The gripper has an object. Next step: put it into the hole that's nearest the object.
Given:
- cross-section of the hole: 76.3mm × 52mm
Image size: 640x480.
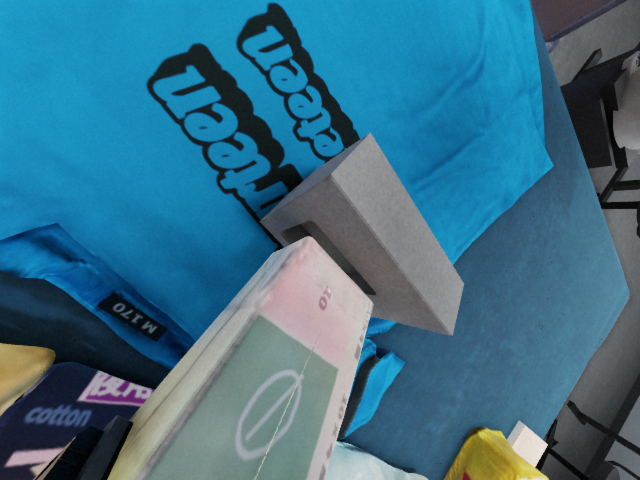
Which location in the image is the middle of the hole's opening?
(325,262)
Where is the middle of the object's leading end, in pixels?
(322,275)
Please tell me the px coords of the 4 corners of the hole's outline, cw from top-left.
(278,232), (311,218), (378,296), (334,290)
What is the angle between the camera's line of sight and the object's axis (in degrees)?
58°
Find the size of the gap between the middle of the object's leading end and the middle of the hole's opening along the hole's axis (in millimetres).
8.3 mm
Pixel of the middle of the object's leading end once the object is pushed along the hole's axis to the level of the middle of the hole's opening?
(328,267)
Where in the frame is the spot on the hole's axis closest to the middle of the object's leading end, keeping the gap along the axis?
(319,270)
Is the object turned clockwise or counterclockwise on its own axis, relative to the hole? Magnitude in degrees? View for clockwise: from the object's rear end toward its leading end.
counterclockwise, 2°
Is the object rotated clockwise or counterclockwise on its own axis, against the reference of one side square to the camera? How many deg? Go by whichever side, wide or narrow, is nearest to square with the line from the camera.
clockwise, 30°
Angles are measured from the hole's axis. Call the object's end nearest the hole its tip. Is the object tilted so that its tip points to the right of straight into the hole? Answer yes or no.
no
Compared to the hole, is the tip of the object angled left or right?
Left.
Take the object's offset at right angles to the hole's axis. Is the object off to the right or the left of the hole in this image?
The right
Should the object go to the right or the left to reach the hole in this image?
The left
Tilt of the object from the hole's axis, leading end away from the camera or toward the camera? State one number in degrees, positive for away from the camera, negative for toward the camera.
12
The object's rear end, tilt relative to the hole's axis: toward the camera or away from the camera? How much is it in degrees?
toward, 12°
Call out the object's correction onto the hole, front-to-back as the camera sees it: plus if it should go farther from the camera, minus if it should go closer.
-5.2 mm
